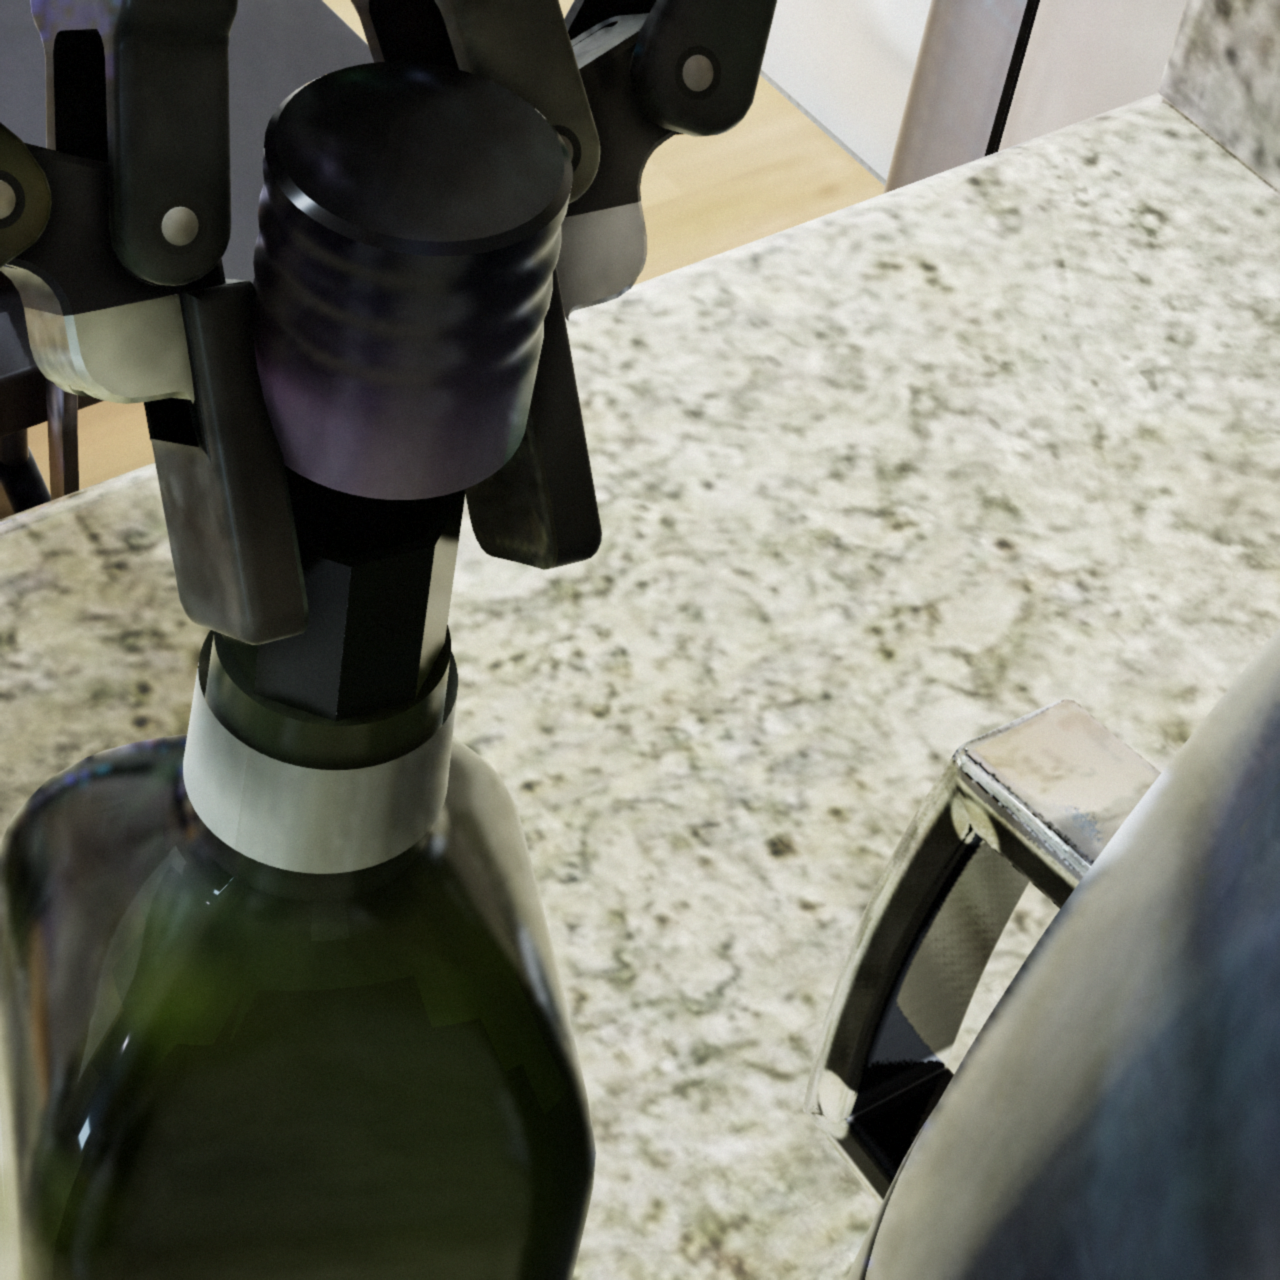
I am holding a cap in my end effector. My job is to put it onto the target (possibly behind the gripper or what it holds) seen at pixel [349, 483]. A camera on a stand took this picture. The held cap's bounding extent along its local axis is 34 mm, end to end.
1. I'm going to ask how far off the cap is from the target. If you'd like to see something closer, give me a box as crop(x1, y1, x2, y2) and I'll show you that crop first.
crop(0, 0, 690, 690)
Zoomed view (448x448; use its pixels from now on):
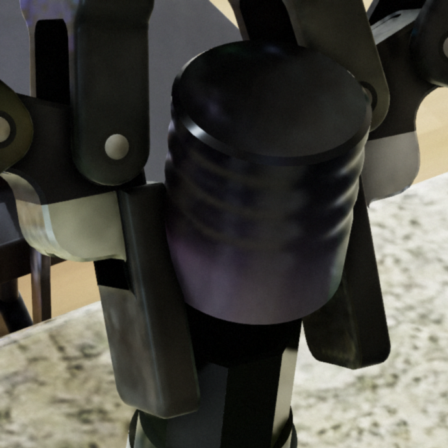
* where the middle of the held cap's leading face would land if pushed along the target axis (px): (243, 318)
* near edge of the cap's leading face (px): (243, 324)
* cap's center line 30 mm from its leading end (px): (269, 116)
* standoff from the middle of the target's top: 13.4 mm
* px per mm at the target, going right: 5.9
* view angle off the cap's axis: 48 deg
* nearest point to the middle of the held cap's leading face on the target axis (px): (232, 255)
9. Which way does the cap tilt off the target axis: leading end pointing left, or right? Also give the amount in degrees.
left, 1 deg
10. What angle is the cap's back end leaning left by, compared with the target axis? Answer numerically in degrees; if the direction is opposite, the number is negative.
-1
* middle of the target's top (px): (226, 314)
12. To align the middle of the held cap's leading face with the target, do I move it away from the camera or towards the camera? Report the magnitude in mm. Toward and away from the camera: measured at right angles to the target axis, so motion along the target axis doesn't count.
away, 0.6 mm
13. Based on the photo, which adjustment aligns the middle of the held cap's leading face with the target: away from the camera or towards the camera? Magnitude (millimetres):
away, 0.6 mm
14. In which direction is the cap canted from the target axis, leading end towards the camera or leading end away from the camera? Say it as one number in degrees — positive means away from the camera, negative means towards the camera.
0
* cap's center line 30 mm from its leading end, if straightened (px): (265, 115)
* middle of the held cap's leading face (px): (249, 259)
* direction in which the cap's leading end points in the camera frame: [-0.16, 0.68, 0.71]
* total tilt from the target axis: 1 deg
